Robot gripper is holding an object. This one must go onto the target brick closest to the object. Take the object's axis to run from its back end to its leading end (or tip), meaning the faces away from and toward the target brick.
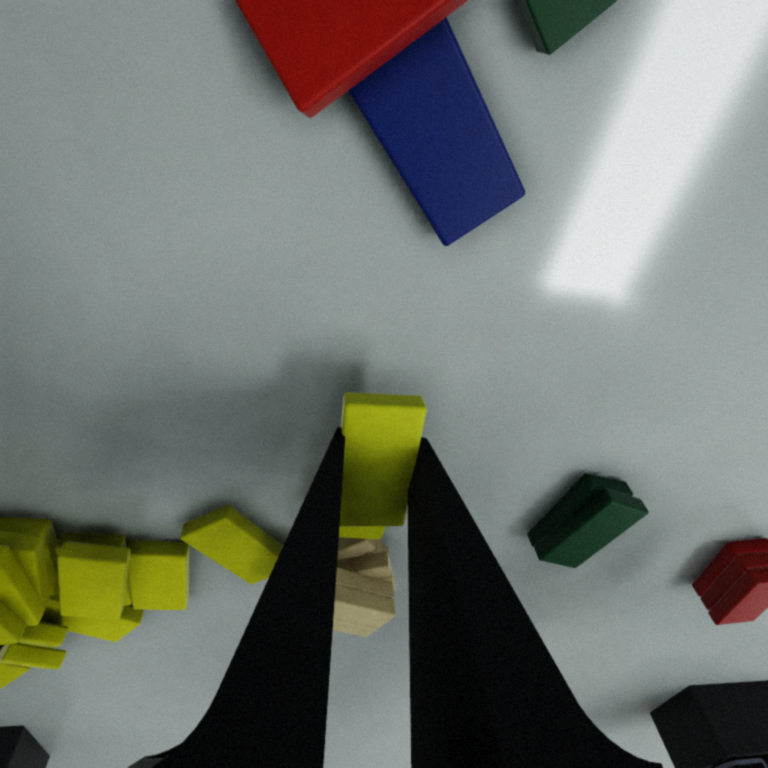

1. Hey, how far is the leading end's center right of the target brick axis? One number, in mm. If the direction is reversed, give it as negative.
4

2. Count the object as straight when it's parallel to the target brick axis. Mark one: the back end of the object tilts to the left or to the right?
right

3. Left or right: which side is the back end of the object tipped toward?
Right

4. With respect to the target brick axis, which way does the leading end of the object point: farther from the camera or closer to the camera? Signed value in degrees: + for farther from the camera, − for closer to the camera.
10

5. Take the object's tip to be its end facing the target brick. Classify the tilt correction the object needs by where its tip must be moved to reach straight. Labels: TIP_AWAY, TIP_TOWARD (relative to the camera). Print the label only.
TIP_TOWARD

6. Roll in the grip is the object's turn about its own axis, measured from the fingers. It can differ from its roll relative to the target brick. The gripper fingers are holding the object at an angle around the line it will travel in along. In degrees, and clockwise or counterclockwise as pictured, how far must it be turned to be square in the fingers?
6 degrees, clockwise

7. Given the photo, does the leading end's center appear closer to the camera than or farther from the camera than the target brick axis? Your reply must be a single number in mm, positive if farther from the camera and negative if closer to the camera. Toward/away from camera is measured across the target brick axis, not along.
-29

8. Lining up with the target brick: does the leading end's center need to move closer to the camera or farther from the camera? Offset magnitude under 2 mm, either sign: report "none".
farther

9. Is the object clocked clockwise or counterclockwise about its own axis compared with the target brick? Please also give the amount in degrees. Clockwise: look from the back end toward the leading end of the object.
counterclockwise, 7 degrees

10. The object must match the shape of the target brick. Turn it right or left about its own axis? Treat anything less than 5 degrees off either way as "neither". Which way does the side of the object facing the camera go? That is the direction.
right

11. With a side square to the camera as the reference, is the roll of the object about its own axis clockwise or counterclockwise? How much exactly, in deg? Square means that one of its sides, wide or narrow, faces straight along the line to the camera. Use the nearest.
clockwise, 15 degrees
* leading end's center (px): (374, 456)
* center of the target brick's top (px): (366, 503)
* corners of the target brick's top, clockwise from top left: (348, 457), (415, 463), (381, 541), (322, 537)
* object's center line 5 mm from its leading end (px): (376, 467)
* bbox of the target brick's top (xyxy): [322, 457, 415, 541]
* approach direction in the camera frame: [-0.10, -0.63, 0.77]
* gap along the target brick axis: 6 mm
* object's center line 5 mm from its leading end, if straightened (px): (376, 469)
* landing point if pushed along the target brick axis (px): (372, 441)
